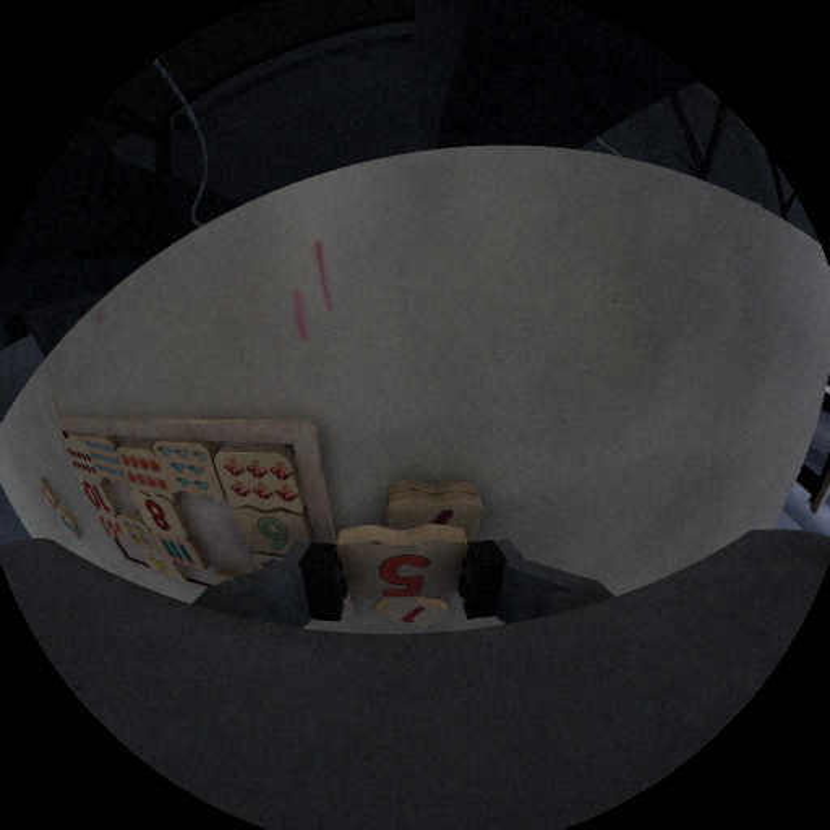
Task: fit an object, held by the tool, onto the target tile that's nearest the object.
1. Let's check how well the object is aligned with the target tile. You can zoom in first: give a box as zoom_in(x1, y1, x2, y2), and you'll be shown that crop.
zoom_in(240, 370, 510, 640)
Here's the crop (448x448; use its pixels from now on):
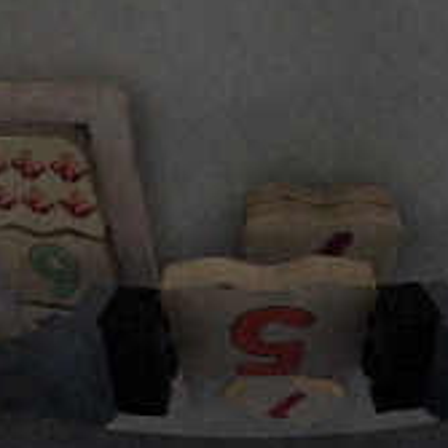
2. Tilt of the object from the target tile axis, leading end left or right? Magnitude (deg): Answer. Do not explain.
1.5° left
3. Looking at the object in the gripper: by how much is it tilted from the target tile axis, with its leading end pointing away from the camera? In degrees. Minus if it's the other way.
0.9
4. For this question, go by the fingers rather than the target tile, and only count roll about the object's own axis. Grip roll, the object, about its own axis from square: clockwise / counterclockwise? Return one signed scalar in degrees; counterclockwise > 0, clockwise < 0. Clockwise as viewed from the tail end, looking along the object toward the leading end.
0.4
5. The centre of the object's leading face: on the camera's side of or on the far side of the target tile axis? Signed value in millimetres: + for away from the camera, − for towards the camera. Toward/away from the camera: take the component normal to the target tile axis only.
-12.5
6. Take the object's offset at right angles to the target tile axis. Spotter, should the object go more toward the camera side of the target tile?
No
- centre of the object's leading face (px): (268, 311)
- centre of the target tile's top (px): (320, 262)
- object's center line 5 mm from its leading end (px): (269, 332)
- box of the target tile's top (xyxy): [243, 217, 400, 301]
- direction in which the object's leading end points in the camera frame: [-0.05, -0.38, 0.92]
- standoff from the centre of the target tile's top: 24.5 mm
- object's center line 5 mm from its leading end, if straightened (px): (268, 332)
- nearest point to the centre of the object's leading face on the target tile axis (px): (329, 346)
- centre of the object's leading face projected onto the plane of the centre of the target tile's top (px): (269, 225)
